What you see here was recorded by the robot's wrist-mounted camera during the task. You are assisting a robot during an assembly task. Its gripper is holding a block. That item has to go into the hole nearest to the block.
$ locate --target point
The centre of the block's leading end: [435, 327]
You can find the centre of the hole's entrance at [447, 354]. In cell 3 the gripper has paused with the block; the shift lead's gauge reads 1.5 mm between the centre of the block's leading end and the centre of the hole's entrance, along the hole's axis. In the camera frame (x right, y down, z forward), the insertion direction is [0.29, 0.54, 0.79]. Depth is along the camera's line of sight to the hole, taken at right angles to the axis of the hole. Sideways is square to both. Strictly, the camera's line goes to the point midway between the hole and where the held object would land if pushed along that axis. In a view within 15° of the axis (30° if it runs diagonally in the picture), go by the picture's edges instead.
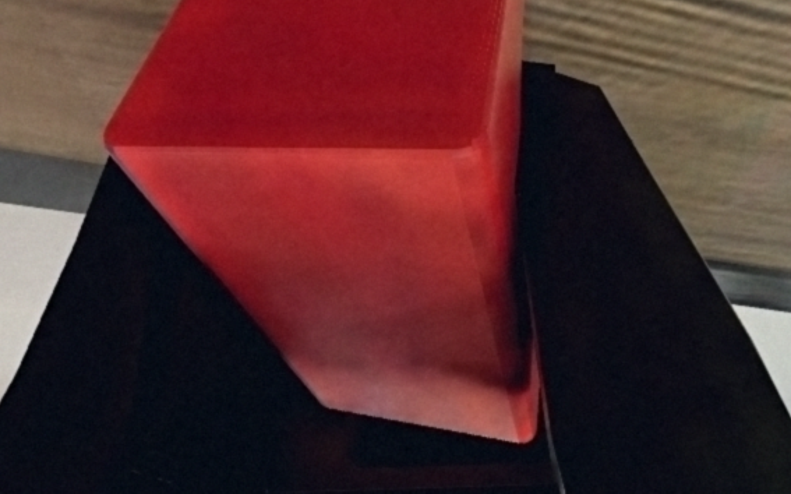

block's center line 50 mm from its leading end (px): [346, 100]
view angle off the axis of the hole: 18°
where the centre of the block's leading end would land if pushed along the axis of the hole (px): [437, 331]
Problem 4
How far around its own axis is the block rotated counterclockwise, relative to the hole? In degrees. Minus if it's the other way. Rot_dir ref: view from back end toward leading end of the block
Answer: -13
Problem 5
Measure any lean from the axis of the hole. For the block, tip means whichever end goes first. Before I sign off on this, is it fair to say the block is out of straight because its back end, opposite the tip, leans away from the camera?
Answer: Yes
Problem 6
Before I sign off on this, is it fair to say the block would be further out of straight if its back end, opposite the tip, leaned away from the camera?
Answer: Yes
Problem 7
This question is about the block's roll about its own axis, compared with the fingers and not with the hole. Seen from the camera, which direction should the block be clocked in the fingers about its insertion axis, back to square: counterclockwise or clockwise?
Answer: counterclockwise
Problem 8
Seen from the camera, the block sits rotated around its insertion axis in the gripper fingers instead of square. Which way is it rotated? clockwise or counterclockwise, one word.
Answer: clockwise
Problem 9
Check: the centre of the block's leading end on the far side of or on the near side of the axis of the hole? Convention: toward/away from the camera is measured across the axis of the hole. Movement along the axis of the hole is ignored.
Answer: far side
